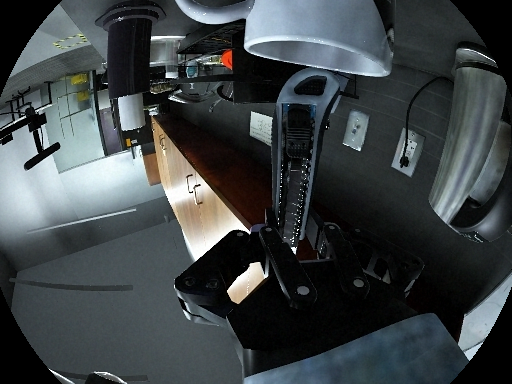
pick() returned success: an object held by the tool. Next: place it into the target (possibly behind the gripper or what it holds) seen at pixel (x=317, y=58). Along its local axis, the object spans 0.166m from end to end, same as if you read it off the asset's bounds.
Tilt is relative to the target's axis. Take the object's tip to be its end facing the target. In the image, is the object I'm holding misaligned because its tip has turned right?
No

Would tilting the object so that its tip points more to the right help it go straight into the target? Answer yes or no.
yes

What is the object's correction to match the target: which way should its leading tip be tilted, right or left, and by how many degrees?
Right, 5 degrees
